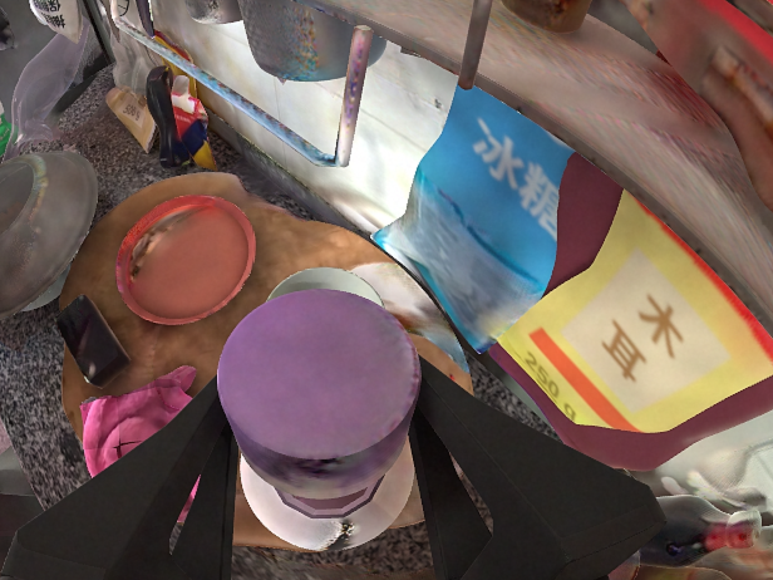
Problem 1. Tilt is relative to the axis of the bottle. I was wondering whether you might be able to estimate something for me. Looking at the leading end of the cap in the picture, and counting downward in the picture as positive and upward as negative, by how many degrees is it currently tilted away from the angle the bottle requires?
+16°
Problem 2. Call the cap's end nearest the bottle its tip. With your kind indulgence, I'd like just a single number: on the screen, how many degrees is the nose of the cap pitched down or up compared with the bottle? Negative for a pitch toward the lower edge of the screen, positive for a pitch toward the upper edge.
-16°
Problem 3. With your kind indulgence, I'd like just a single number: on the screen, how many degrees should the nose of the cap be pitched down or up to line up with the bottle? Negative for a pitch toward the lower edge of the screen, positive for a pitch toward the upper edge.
+16°
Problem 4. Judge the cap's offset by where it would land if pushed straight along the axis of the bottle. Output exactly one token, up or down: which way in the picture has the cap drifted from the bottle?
up
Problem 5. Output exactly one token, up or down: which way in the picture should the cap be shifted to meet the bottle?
down
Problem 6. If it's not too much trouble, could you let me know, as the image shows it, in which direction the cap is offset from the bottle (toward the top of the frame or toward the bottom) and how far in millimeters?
Toward the top of the frame, 12.0 mm
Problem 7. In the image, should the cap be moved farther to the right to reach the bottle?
Yes
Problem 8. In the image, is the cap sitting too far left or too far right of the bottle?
Left
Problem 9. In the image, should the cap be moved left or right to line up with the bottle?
Right
